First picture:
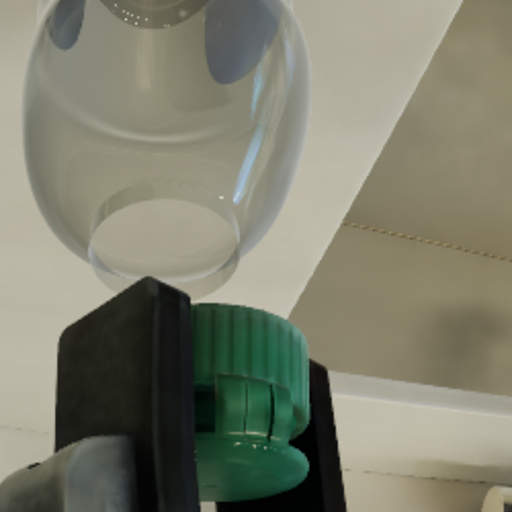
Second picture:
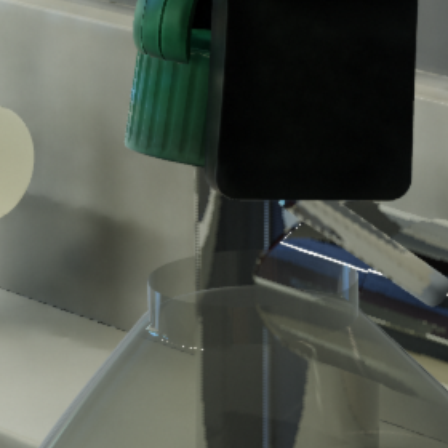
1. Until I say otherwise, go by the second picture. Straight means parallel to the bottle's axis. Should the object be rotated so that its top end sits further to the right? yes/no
no
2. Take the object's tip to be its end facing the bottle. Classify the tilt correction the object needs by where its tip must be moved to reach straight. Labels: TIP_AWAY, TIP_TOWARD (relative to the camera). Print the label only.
TIP_AWAY
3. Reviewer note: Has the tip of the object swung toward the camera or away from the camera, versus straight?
The tip has swung 8° toward the camera.
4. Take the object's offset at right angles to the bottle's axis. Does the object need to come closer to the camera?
Yes.
